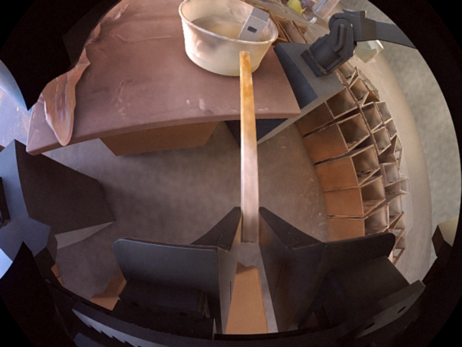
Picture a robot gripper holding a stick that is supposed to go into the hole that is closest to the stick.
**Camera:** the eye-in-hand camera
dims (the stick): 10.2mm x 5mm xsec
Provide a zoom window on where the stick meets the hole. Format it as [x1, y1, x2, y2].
[180, 0, 280, 100]
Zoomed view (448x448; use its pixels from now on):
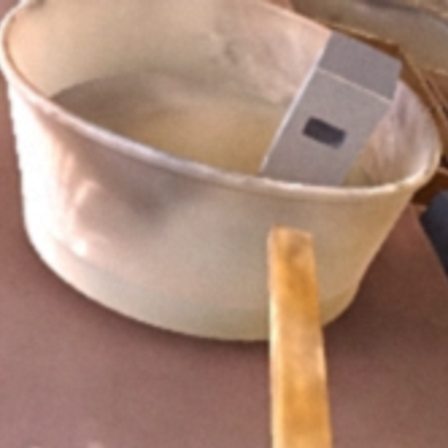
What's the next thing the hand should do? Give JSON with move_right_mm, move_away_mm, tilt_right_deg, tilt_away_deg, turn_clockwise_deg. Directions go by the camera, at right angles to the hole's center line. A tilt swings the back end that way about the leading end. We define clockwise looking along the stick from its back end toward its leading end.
{"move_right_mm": -0.2, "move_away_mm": 0.0, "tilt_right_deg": -10, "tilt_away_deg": 8, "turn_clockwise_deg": 4}
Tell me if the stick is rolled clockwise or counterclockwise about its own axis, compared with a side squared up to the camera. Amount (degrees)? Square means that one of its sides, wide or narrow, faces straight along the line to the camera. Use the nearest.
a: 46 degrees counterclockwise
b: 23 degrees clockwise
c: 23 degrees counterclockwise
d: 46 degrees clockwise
b
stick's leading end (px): (290, 235)
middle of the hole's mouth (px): (325, 133)
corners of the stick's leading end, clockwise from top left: (273, 222), (313, 233), (306, 249), (266, 237)
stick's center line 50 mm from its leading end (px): (297, 355)
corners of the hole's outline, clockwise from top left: (310, 115), (349, 133), (339, 150), (300, 133)
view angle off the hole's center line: 29 degrees
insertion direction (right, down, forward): [0.22, -0.94, 0.26]
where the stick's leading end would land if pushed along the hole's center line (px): (325, 133)
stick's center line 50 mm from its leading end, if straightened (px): (246, 369)
